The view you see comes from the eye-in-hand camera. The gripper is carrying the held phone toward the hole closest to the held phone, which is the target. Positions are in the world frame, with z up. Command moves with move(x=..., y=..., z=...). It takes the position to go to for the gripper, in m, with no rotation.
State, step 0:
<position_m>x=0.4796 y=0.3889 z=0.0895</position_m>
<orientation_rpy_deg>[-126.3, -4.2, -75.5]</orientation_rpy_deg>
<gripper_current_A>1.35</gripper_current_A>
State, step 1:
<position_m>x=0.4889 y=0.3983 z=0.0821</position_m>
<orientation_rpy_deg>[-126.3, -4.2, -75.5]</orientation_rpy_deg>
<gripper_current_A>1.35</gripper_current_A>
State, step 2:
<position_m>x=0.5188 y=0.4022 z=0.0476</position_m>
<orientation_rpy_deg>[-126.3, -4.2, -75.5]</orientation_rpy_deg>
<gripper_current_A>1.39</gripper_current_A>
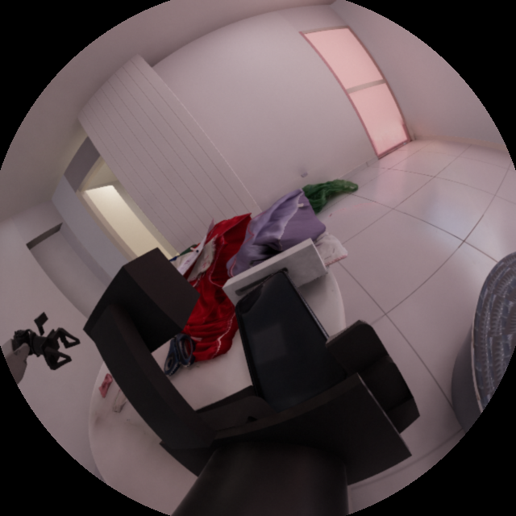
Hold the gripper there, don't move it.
move(x=0.5188, y=0.4022, z=0.0476)
